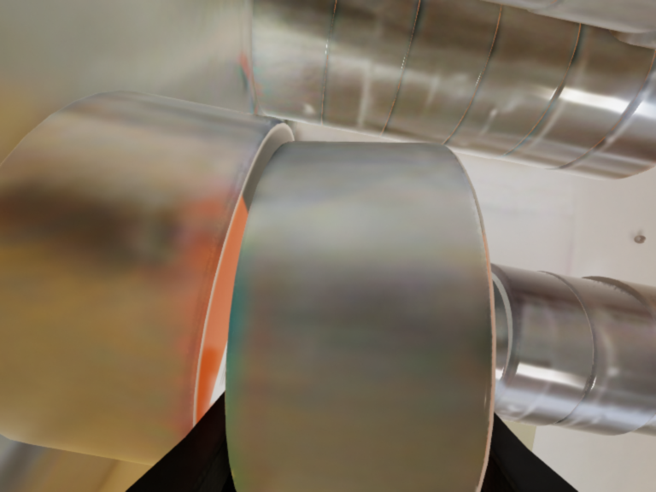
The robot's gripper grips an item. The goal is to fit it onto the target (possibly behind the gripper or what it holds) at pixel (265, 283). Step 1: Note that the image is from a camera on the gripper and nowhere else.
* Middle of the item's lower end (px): (291, 304)
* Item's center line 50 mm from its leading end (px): (414, 313)
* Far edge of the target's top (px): (281, 289)
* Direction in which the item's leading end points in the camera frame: [-0.99, -0.05, 0.09]
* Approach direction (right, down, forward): [-0.98, -0.19, -0.02]
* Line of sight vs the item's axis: 78 degrees
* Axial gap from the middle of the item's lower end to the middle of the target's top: 12.6 mm
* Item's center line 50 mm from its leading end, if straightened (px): (409, 326)
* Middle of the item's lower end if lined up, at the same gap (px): (294, 288)
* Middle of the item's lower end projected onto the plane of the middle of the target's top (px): (261, 299)

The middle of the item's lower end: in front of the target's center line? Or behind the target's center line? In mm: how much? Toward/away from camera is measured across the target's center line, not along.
Can't tell exactly from this view: somewhere between 10.0 mm in front and 1.0 mm behind. A closer look or another angle would help.

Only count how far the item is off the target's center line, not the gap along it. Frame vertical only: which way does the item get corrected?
Toward the top

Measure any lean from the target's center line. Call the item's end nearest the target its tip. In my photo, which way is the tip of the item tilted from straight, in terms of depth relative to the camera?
Away from the camera
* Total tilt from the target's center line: 10 degrees
